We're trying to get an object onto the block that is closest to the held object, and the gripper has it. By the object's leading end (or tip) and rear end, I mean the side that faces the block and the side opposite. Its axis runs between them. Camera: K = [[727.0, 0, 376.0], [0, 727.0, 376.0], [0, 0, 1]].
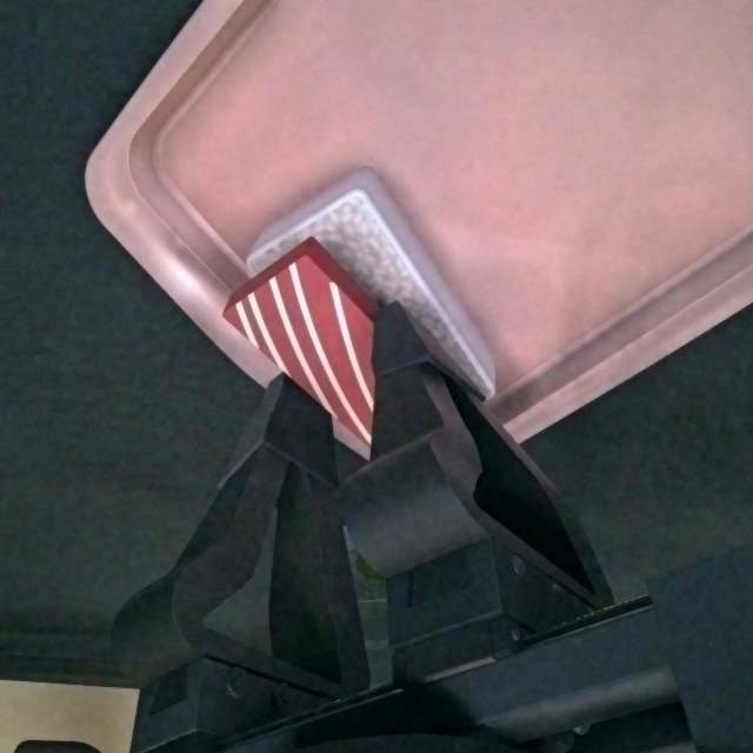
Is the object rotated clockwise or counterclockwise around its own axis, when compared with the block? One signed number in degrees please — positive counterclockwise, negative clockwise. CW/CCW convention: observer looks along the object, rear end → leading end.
+6
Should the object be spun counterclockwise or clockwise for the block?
Clockwise
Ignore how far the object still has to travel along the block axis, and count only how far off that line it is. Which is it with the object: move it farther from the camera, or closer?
Move it closer to the camera, 3 mm.
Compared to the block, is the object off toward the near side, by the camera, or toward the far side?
Toward the far side, 3 mm.
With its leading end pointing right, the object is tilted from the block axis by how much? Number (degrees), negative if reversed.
-3
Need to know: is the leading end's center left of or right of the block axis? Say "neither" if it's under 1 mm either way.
neither
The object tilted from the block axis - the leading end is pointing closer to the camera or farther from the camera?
Closer
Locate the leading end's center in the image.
[367, 361]
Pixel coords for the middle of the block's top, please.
[374, 332]
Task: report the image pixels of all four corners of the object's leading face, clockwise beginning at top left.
[229, 294], [309, 232], [491, 421], [413, 463]
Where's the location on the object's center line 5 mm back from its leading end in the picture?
[366, 373]
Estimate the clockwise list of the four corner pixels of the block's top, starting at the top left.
[242, 262], [358, 189], [498, 396], [388, 447]
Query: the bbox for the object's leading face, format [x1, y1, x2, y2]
[229, 232, 491, 463]
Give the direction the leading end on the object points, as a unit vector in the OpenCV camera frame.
[0.07, -0.62, 0.78]
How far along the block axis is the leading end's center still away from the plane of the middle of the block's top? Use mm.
11 mm
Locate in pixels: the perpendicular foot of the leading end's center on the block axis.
[370, 352]
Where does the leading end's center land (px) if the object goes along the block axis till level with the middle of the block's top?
[372, 340]
